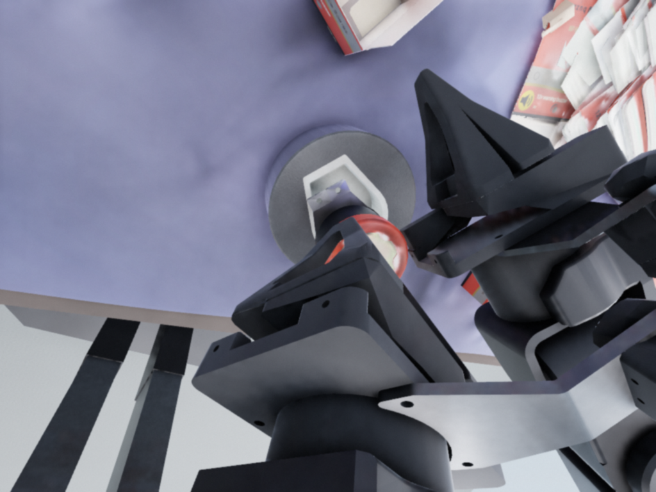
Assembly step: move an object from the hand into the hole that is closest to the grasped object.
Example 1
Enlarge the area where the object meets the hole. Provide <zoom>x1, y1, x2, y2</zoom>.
<zoom>190, 130, 400, 340</zoom>
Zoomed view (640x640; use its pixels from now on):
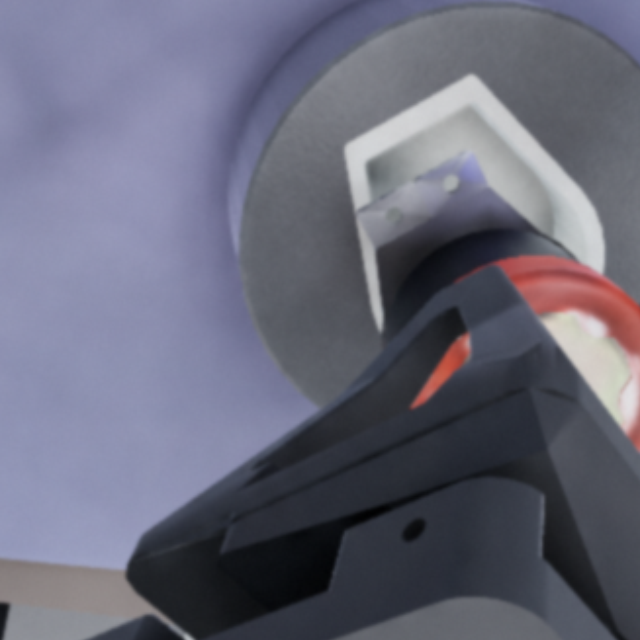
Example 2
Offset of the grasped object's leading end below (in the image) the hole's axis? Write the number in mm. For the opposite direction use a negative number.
1
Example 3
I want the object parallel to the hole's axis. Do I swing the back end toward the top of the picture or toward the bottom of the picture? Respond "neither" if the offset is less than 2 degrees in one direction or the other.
down
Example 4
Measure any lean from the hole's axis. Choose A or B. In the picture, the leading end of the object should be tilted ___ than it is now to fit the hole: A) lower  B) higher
B
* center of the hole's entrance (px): (476, 248)
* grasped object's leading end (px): (476, 304)
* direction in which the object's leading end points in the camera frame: [-0.18, -0.38, 0.91]
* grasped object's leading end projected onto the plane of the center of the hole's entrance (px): (442, 256)
